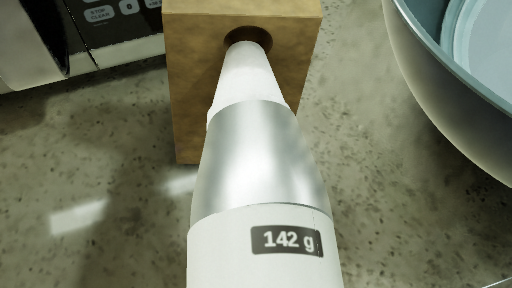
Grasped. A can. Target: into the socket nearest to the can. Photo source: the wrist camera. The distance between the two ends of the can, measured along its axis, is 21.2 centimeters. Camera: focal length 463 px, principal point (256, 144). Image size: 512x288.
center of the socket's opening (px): (248, 43)
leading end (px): (245, 51)
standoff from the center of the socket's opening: 2.1 mm
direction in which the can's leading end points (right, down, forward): [-0.07, -0.84, 0.54]
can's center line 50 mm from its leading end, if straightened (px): (251, 139)
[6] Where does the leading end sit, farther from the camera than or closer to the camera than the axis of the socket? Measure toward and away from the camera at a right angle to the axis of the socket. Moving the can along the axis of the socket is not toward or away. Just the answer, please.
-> farther
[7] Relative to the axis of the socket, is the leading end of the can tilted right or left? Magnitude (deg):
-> 0 deg
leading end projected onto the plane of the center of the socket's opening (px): (244, 47)
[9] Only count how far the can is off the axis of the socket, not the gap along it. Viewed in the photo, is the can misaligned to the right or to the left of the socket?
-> Left
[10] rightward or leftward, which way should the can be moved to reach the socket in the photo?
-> rightward
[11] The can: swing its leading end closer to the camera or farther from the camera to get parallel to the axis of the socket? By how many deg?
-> 0 deg
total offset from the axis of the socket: 3.1 mm
